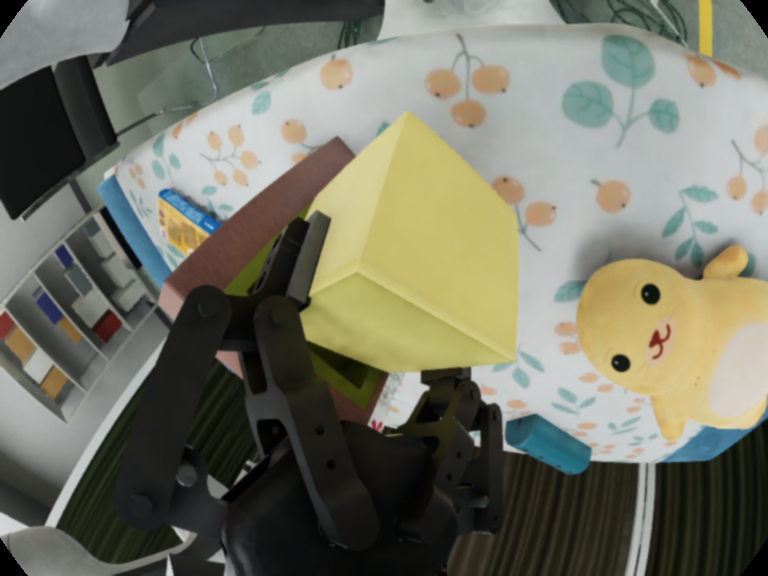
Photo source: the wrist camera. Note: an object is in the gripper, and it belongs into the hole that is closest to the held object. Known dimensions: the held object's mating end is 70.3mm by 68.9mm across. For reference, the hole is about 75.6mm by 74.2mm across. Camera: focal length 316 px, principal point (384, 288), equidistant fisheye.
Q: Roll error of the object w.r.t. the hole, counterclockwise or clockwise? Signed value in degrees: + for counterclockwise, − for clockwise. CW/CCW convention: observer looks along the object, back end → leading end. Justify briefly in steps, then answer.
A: Across its leading end, its midline runs from (288, 251) to (402, 312)
Matched to the hole, that would run from (298, 234) to (396, 328)
So it's rolled about 17° counterclockwise
So: +17

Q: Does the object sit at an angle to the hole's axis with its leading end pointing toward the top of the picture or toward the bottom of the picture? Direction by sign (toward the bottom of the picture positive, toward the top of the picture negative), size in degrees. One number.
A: -1

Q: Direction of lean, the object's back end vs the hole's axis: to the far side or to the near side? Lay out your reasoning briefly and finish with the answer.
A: Leading end at (350, 284)
50 mm back along its center line: (422, 251)
If it were straight, that would be at (428, 247)
The difference has a component of 7.4 px to the near side
At about 1.41 px/mm, that's 7.4 / 1.41 = 5.2 mm
Its back end leans asin(5.2 / 50) = 6° that way, so its leading end points to the far side
So: Near side

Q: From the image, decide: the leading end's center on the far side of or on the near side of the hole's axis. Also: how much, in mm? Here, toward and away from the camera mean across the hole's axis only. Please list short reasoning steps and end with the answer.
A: Leading end at (350, 284), hole at (340, 291)
Gap along the axis ≈ 14.2 mm
Pushed straight in, it lands at (334, 292)
Its miss has a component of 5.8 px to the near side
Scale that way ≈ 1.45 px/mm
Offset = 5.8 / 1.45 = 4.0 mm
So: Near side, 4.0 mm
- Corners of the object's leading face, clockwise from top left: (312, 196), (412, 260), (390, 373), (261, 320)
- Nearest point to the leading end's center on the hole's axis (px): (356, 284)
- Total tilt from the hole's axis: 6 degrees
